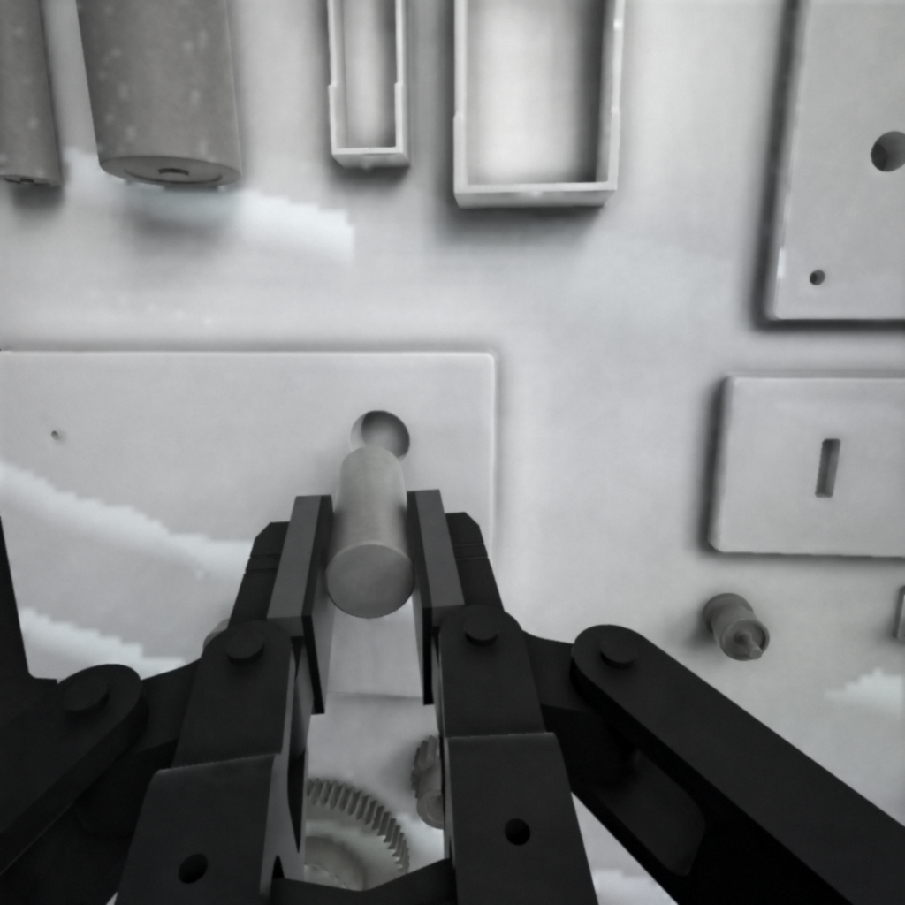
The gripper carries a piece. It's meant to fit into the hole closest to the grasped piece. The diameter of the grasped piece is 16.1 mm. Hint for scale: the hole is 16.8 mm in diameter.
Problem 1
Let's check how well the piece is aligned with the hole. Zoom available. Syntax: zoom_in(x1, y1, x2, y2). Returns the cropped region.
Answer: zoom_in(190, 370, 480, 660)
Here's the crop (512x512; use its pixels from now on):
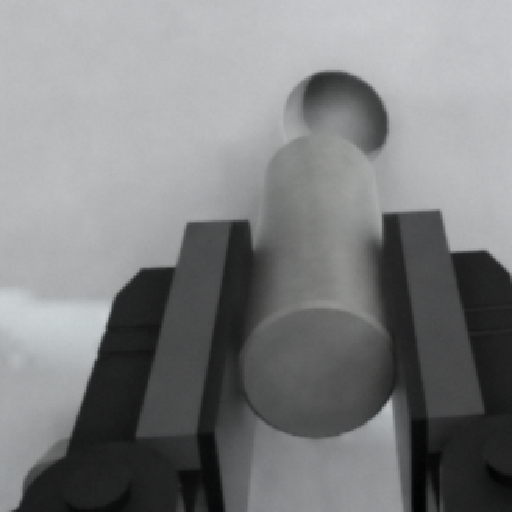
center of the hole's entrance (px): (334, 124)
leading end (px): (319, 185)
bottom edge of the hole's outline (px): (335, 176)
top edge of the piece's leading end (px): (317, 132)
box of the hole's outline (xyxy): [281, 71, 387, 175]
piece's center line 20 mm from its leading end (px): (319, 245)
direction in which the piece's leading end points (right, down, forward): [-0.13, -0.35, 0.93]
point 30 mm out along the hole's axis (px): (287, 171)
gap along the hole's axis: 15.7 mm
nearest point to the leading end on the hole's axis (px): (311, 146)
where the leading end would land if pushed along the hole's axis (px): (341, 159)
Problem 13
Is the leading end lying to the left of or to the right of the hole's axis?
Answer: right
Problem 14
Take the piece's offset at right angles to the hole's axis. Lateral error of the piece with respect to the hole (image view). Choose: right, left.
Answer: Right
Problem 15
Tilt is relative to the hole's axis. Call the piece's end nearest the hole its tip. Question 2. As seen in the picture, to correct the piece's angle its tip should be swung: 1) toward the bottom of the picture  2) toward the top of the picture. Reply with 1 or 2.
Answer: 1
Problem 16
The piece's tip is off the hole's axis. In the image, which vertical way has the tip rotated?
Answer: Up
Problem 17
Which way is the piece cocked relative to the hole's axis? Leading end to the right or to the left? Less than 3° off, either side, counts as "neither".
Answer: left
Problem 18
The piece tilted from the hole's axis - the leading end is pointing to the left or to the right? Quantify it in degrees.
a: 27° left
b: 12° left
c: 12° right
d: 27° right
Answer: b
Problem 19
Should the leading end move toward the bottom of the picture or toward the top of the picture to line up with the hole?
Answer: up
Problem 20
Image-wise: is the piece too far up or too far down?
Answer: Too far down
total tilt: 14°
